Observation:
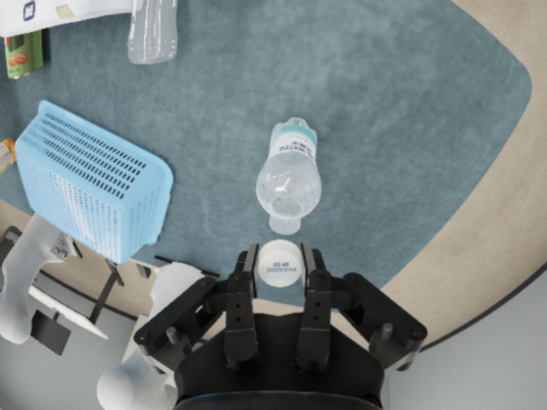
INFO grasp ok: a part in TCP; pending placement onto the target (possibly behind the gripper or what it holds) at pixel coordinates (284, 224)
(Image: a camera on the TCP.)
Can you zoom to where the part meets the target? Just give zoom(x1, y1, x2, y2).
zoom(210, 180, 320, 290)
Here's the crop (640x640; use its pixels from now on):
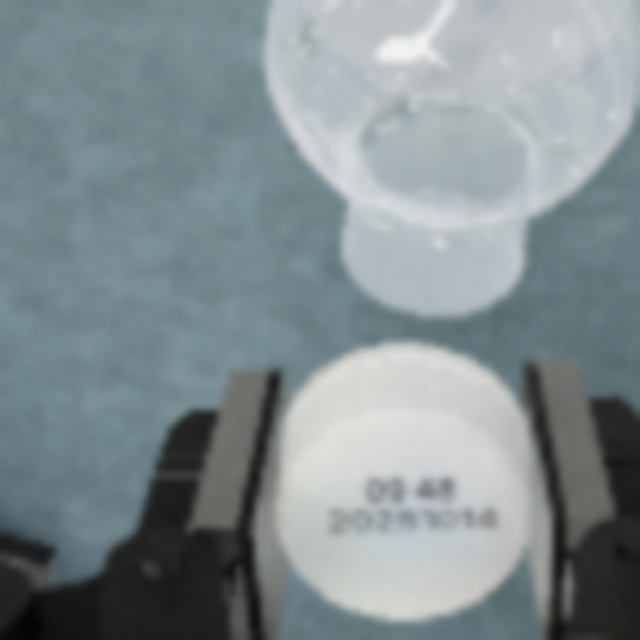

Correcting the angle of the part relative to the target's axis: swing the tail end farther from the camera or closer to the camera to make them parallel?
Farther

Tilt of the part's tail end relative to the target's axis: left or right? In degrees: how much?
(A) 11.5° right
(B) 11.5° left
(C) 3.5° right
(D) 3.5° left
C

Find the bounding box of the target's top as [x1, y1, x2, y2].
[341, 188, 523, 315]

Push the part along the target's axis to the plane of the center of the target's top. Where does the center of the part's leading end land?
[428, 256]

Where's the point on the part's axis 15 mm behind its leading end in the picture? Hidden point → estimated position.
[404, 524]

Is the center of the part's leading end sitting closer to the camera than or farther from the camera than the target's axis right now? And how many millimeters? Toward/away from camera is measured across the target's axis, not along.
Farther, 0.3 mm

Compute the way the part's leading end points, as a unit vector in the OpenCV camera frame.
[0.03, -0.33, 0.94]

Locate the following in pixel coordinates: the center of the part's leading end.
[405, 454]

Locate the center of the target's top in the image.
[432, 255]

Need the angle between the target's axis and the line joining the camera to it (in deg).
46.2°
